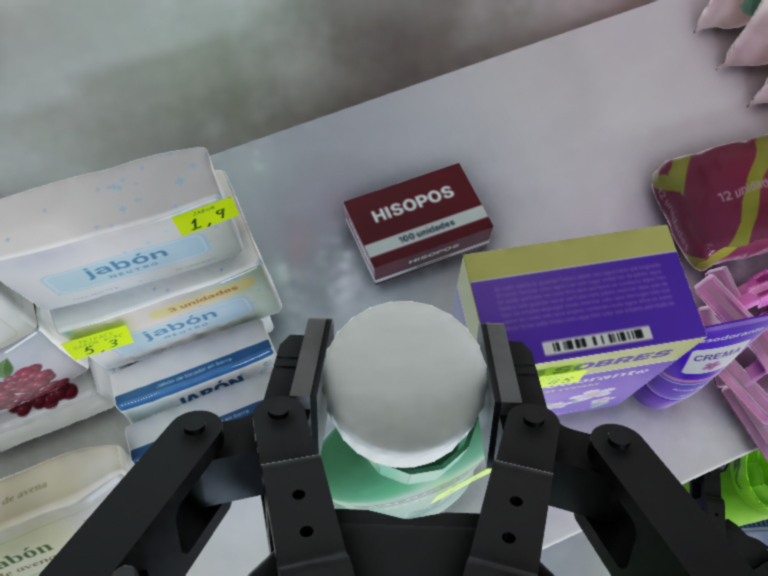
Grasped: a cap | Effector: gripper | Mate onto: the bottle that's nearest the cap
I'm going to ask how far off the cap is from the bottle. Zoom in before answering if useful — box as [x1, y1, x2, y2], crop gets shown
[260, 280, 510, 530]
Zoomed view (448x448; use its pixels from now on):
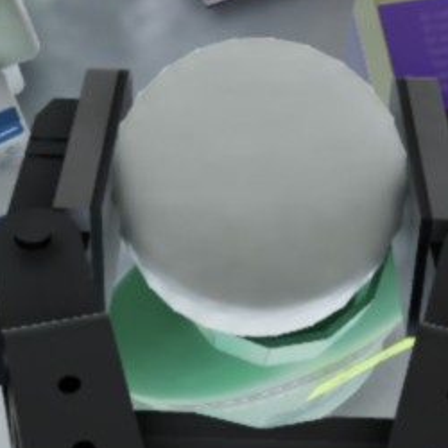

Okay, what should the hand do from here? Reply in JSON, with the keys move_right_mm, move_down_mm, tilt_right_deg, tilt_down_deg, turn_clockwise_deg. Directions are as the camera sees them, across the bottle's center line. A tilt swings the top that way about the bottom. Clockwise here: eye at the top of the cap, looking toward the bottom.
{"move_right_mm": 4.3, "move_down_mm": 3.3, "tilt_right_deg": 0, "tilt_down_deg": -4, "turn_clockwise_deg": 0}
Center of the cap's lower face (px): [254, 208]
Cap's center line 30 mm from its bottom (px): [261, 178]
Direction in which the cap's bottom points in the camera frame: [-0.01, 0.29, 0.96]

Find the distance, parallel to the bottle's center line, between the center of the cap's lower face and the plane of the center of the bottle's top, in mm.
Can't tell exactly when looking along the axis: probably 0 to 18 mm. A look from the side would help.
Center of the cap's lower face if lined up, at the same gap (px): [281, 229]
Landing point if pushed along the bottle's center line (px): [253, 216]
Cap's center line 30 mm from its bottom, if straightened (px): [261, 163]
